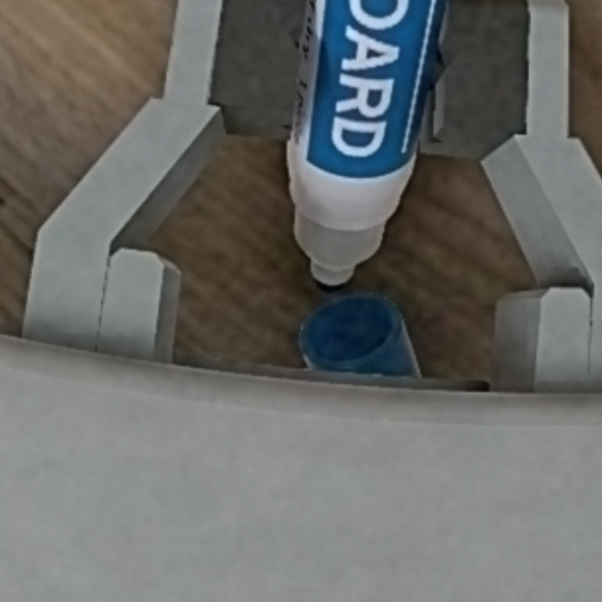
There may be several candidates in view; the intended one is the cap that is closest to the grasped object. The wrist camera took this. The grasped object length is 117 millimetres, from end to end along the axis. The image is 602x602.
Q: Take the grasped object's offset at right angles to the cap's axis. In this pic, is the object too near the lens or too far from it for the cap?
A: Too near
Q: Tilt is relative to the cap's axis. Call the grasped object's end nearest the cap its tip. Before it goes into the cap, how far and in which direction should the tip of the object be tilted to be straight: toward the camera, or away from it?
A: 14° toward the camera
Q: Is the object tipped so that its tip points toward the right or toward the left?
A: Its tip points toward the left.
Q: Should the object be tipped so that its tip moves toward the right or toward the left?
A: Its tip should move toward the right.
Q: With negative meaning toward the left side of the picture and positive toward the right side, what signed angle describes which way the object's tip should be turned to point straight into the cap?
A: +18°
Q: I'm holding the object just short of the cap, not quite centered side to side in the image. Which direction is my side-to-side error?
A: Leftward.
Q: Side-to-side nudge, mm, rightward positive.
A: 1.3 mm
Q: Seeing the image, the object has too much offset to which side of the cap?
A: The left
